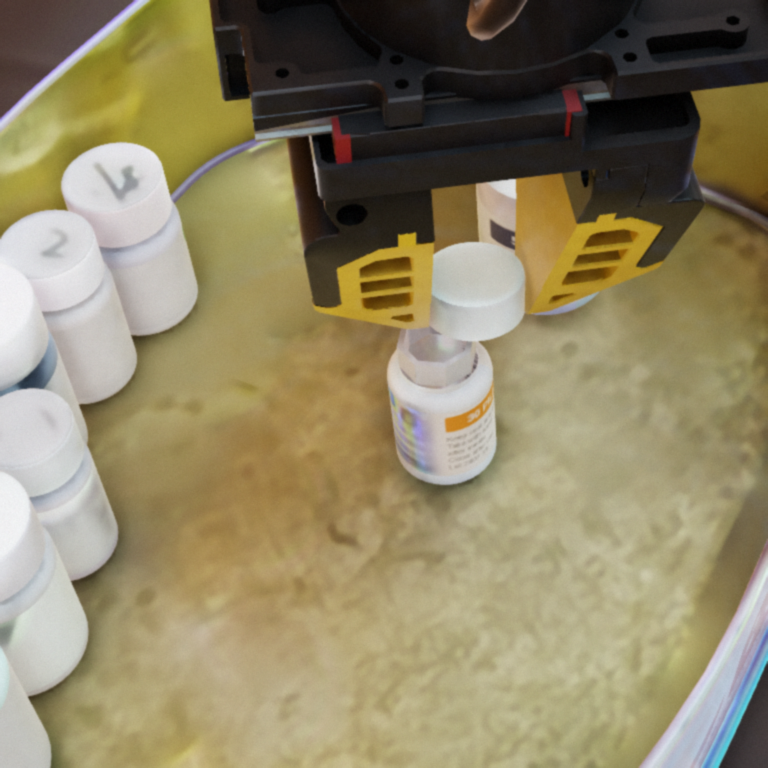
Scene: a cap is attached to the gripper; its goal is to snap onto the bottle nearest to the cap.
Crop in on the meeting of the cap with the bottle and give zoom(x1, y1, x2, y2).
zoom(320, 190, 590, 460)
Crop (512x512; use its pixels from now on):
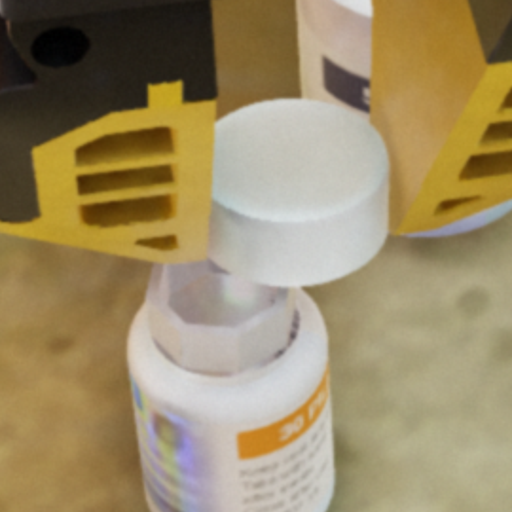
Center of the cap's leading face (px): (291, 225)
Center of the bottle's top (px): (221, 281)
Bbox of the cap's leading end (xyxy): [195, 164, 388, 289]
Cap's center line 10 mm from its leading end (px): (290, 162)
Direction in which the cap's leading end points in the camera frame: [0.05, 0.73, 0.68]
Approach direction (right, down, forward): [0.09, 0.64, 0.76]
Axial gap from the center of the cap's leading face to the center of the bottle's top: 5.1 mm
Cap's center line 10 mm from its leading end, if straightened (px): (288, 169)
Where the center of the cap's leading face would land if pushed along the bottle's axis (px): (293, 253)
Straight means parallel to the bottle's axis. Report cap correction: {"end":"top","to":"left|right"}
{"end":"top","to":"left"}
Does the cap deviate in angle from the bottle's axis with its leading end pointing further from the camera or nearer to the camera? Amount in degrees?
7 deg nearer
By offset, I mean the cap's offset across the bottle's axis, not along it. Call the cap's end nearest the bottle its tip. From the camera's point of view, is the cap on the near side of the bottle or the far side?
The far side.
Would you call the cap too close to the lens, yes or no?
No
